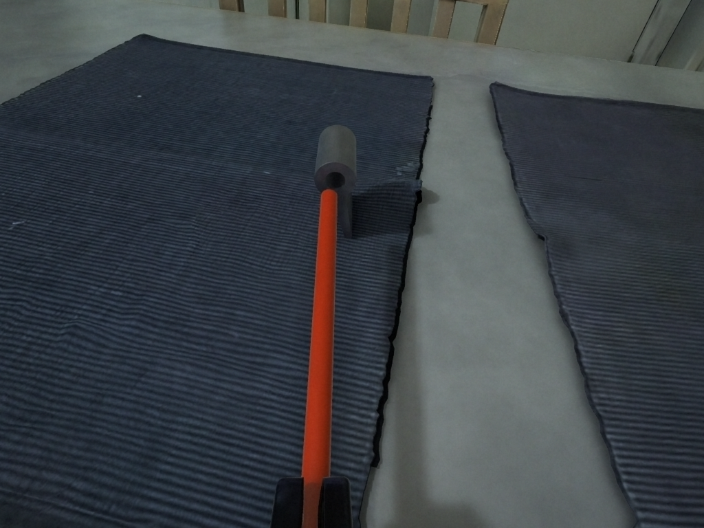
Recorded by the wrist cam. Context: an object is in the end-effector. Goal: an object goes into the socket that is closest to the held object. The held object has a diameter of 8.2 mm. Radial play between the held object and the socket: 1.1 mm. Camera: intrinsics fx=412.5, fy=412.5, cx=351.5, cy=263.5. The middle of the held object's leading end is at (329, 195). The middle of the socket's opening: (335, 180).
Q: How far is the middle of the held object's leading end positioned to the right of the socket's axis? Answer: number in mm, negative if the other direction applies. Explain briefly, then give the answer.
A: Leading end at (329, 195), socket at (335, 180)
Gap along the axis ≈ 11.6 mm
Pushed straight in, it lands at (330, 182)
Its miss has a component of 4.7 px left
Scale that way ≈ 1.97 px/mm
Offset = 4.7 / 1.97 = 2.4 mm
Final answer: -2.4
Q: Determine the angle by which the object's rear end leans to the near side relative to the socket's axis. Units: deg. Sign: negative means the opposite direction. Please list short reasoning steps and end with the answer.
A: Leading end at (329, 195)
50 mm back along its center line: (325, 274)
If it were straight, that would be at (323, 267)
The difference has a component of 6.3 px to the far side
At about 1.73 px/mm, that's 6.3 / 1.73 = 3.6 mm
Its rear end leans asin(3.6 / 50) = 4° that way, so its leading end points to the near side
Final answer: -4
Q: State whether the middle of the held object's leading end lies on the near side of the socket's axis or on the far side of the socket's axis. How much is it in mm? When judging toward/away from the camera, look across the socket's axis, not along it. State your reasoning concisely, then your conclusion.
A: Leading end at (329, 195), socket at (335, 180)
Gap along the axis ≈ 11.6 mm
Pushed straight in, it lands at (330, 182)
Its miss has a component of 1.8 px to the far side
Scale that way ≈ 1.68 px/mm
Offset = 1.8 / 1.68 = 1.1 mm
Final answer: 1.1 mm to the far side
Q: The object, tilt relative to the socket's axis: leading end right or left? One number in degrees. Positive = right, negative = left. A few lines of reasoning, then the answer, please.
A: Leading end at (329, 195)
50 mm back along its center line: (325, 274)
If it were straight, that would be at (323, 267)
The difference has a component of 2.3 px right
At about 2.47 px/mm, that's 2.3 / 2.47 = 0.9 mm
Its rear end leans asin(0.9 / 50) = 1° that way, so its leading end points left
Final answer: -1
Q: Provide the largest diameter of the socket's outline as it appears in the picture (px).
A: 21
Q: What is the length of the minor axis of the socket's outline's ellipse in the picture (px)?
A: 17
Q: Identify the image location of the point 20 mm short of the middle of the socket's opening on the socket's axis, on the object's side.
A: (333, 204)
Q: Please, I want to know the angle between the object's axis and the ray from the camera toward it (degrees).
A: 39
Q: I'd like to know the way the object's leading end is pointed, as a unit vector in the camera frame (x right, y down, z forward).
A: [-0.01, -0.75, 0.66]
